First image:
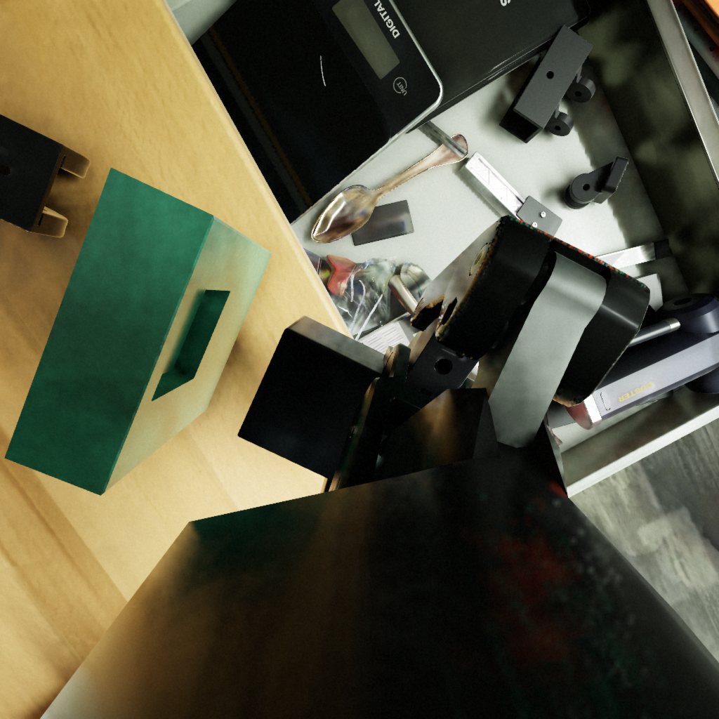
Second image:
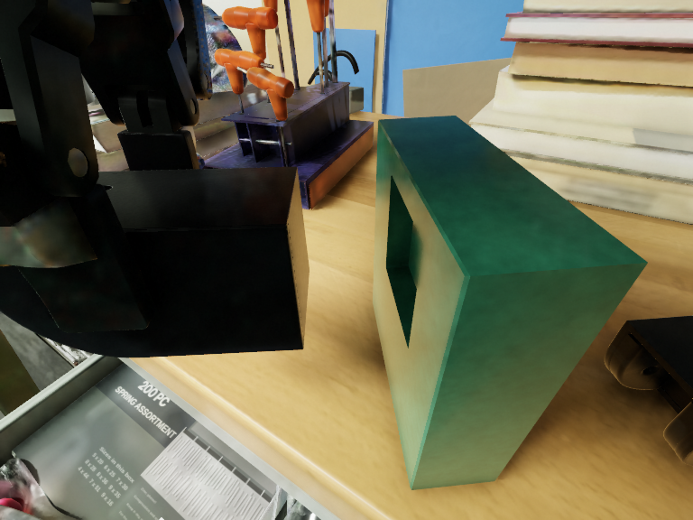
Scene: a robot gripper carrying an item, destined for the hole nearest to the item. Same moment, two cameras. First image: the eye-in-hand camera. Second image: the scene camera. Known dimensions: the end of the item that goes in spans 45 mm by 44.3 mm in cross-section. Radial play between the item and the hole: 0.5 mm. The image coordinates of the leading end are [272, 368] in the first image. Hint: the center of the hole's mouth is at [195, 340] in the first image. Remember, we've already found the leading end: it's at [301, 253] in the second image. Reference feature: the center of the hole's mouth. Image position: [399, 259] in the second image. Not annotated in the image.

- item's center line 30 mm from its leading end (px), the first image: [339, 400]
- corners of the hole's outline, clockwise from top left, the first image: [196, 288], [230, 290], [194, 378], [150, 402]
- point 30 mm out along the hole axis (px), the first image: [262, 369]
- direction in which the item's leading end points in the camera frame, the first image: [-0.90, -0.43, -0.09]
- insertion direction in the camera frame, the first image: [-0.91, -0.41, -0.09]
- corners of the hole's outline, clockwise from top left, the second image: [391, 174], [423, 243], [408, 349], [385, 268]
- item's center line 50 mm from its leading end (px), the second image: [149, 262]
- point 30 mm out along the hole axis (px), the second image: [316, 265]
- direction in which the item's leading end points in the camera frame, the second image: [1.00, -0.06, 0.03]
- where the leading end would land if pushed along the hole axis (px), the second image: [403, 246]
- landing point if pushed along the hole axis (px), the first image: [191, 333]
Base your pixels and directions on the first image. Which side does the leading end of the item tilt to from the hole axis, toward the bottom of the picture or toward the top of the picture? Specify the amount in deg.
up, 1°
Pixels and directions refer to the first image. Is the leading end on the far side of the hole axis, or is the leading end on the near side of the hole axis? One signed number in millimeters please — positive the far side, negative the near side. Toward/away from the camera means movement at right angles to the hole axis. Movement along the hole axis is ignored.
-9
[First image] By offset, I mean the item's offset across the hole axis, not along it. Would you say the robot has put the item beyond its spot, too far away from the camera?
No
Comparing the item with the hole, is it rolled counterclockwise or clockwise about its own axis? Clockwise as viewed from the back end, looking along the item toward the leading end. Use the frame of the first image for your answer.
counterclockwise
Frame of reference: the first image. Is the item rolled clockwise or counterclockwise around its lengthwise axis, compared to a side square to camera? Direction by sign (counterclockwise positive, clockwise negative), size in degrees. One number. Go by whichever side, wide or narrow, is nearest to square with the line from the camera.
+17
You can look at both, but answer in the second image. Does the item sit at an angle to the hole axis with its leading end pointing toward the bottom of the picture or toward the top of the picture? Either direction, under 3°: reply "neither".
neither
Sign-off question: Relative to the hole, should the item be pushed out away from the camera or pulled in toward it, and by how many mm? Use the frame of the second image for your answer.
Out away from the camera, 8 mm
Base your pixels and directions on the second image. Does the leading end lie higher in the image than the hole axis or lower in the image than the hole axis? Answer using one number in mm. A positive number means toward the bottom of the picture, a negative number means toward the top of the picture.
-4
